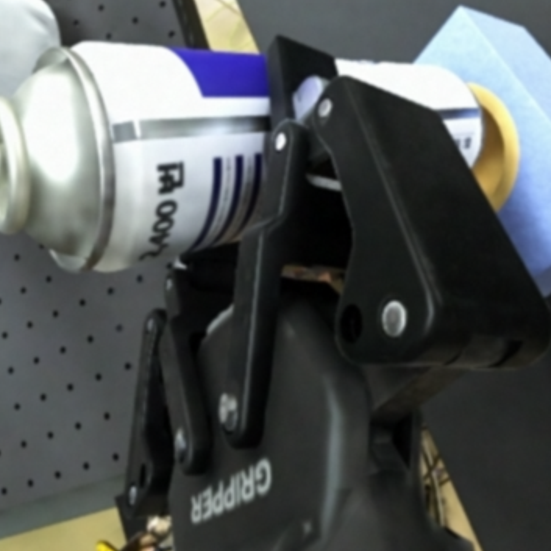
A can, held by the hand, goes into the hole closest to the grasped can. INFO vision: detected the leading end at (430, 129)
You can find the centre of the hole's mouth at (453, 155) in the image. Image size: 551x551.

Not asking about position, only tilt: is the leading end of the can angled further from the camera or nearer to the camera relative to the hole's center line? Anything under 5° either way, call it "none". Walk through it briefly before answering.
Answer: Leading end at (430, 129)
50 mm back along its center line: (363, 134)
If it were straight, that would be at (351, 120)
The difference has a component of 11.1 px nearer to the camera
At about 1.51 px/mm, that's 11.1 / 1.51 = 7.4 mm
Its rear end leans asin(7.4 / 50) = 9° that way, so its leading end points further from the camera
Answer: further

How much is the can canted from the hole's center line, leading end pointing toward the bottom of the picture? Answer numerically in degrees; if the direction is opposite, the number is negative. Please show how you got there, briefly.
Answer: Leading end at (430, 129)
50 mm back along its center line: (363, 134)
If it were straight, that would be at (351, 120)
The difference has a component of 13.3 px toward the bottom of the picture
At about 2.36 px/mm, that's 13.3 / 2.36 = 5.6 mm
Its rear end leans asin(5.6 / 50) = 6° that way, so its leading end points toward the top of the picture
Answer: -6

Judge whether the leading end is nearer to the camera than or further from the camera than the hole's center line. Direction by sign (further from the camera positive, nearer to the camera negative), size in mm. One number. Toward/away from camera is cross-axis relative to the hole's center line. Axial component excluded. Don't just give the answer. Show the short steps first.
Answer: Leading end at (430, 129), hole at (453, 155)
Gap along the axis ≈ 22.2 mm
Pushed straight in, it lands at (459, 132)
Its miss has a component of 4.3 px nearer to the camera
Scale that way ≈ 1.54 px/mm
Offset = 4.3 / 1.54 = 2.8 mm
Answer: -2.8

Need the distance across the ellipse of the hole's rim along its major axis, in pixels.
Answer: 118 px

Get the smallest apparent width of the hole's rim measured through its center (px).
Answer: 94 px
